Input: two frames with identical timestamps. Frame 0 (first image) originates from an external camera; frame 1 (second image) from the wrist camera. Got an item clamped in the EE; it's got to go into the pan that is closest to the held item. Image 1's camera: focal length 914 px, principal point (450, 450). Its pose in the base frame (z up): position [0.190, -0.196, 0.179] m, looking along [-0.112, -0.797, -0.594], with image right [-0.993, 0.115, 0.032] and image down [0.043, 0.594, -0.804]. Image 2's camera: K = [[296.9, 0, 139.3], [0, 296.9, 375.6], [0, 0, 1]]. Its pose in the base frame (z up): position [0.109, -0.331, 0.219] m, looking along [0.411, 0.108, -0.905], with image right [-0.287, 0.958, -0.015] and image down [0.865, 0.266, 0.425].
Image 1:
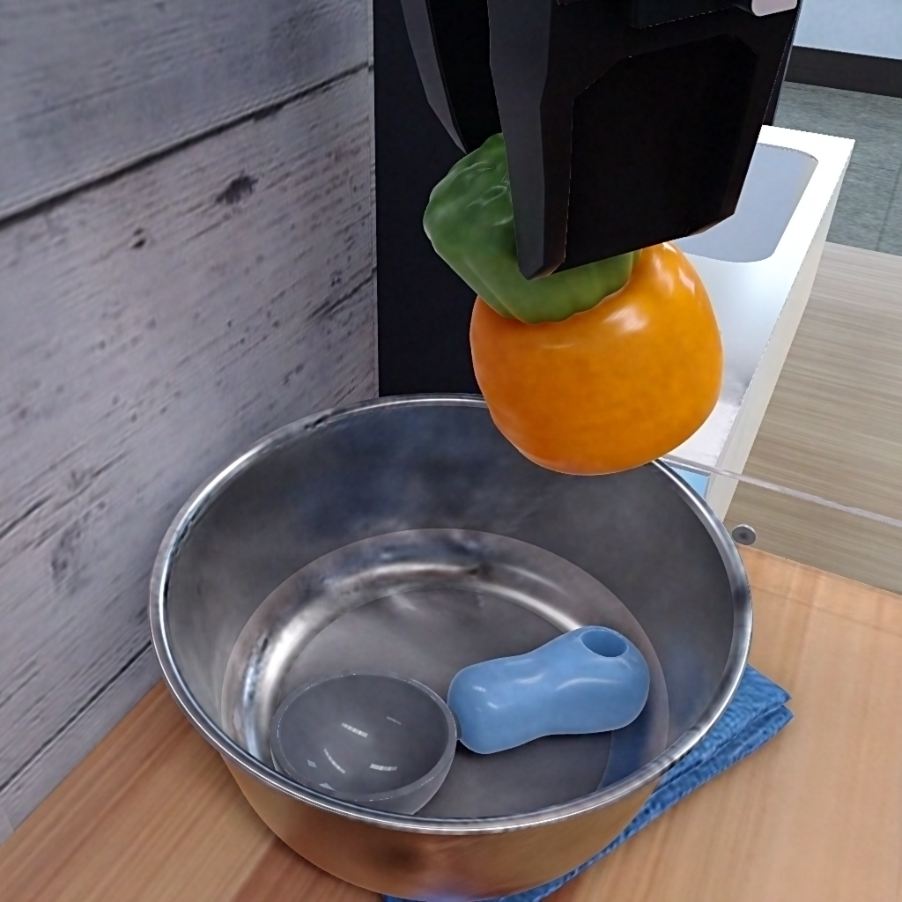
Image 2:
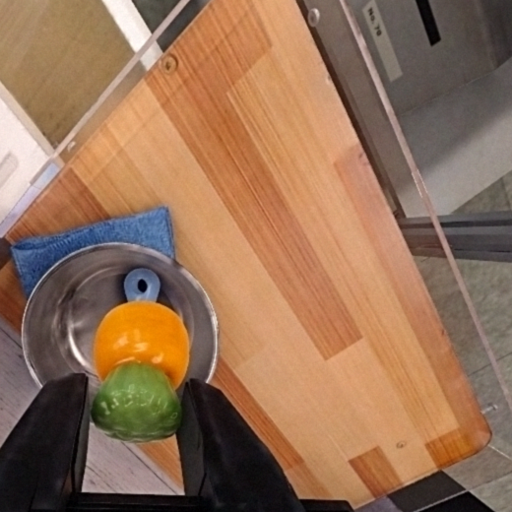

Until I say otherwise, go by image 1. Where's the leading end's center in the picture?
(612, 400)
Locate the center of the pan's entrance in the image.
(454, 558)
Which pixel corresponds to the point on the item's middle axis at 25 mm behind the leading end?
(571, 286)
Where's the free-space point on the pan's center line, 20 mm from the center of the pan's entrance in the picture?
(457, 478)
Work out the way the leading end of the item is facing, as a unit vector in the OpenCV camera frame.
[0.36, 0.65, 0.66]
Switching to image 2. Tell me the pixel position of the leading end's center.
(142, 333)
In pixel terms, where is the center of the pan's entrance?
(121, 350)
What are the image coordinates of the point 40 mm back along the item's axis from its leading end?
(139, 410)
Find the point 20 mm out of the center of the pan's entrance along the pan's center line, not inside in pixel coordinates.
(119, 363)
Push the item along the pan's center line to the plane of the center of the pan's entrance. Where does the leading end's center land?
(142, 312)
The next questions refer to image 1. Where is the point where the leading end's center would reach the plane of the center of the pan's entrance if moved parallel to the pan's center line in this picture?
(584, 570)
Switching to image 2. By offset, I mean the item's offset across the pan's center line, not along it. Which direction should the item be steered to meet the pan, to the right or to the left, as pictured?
It should be steered to the left.
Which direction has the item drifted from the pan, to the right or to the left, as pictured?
It has drifted to the right.
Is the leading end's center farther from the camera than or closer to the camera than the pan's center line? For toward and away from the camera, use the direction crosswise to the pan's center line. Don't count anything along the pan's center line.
closer
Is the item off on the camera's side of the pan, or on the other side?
the camera's side
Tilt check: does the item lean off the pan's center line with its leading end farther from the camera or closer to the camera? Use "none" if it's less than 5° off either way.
closer
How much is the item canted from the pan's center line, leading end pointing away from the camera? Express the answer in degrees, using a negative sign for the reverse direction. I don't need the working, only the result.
-24.5
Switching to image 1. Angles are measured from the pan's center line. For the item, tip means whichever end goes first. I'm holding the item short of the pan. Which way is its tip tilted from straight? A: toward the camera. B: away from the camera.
B
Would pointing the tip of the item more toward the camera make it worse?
No
